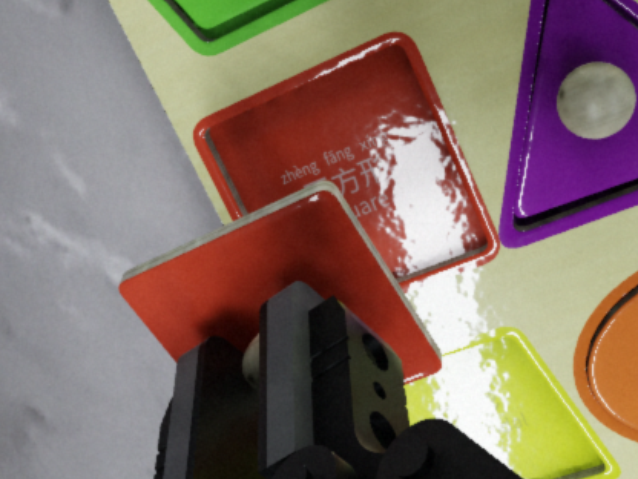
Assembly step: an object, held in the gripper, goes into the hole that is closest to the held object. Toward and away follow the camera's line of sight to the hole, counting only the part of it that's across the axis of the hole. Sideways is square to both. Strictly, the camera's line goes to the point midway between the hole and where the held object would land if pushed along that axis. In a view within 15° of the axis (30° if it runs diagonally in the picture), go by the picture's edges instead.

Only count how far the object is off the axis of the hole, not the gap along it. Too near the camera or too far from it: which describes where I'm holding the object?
Too far from it.
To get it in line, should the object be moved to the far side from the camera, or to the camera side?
To the camera side, 12.1 mm.
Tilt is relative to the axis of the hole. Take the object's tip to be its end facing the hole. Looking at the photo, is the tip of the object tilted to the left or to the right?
To the left.
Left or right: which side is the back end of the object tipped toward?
Right
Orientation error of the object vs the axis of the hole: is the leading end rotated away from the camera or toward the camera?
toward
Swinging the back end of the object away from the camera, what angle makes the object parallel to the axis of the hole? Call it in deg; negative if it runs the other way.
-9
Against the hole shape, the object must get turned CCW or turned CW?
CW
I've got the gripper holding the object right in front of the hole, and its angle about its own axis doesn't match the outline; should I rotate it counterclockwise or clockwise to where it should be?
Rotate it 2° clockwise.
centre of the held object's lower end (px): (283, 316)
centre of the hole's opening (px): (344, 190)
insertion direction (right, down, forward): [0.22, -0.39, 0.89]
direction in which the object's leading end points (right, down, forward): [0.07, -0.61, 0.79]
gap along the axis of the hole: 36.6 mm
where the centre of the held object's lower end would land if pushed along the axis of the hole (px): (325, 245)
